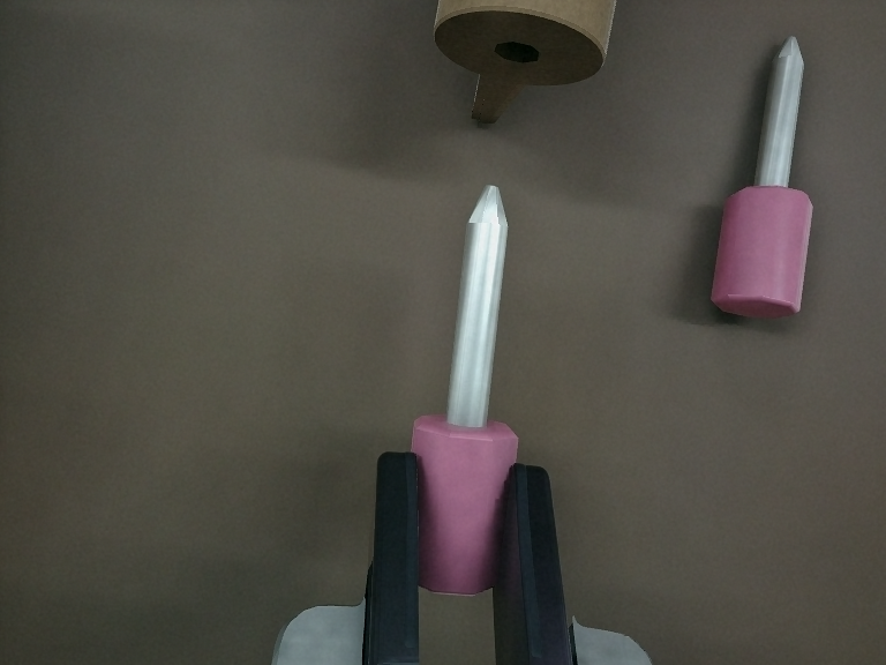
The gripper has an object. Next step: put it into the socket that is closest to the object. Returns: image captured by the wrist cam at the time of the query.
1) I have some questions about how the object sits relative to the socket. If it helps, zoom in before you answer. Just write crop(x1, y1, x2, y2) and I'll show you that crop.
crop(360, 0, 790, 430)
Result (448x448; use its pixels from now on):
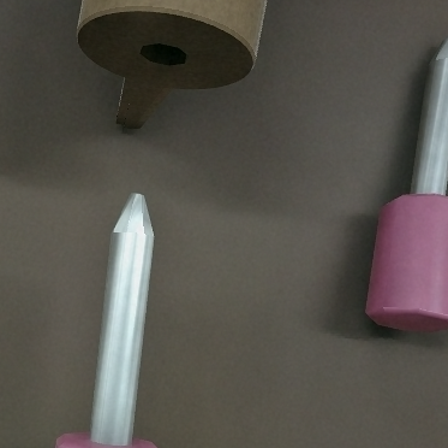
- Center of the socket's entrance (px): [164, 54]
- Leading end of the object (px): [136, 193]
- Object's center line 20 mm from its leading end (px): [124, 311]
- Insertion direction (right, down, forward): [0.18, -0.98, -0.03]
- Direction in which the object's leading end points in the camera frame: [0.11, -0.99, -0.04]
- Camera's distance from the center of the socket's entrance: 12.6 cm
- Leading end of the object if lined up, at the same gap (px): [138, 194]
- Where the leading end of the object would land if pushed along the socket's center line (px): [163, 53]
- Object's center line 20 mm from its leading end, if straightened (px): [115, 310]
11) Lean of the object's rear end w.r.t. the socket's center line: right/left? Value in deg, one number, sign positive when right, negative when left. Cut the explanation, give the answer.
4
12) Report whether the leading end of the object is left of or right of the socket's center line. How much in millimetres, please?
0.2 mm left
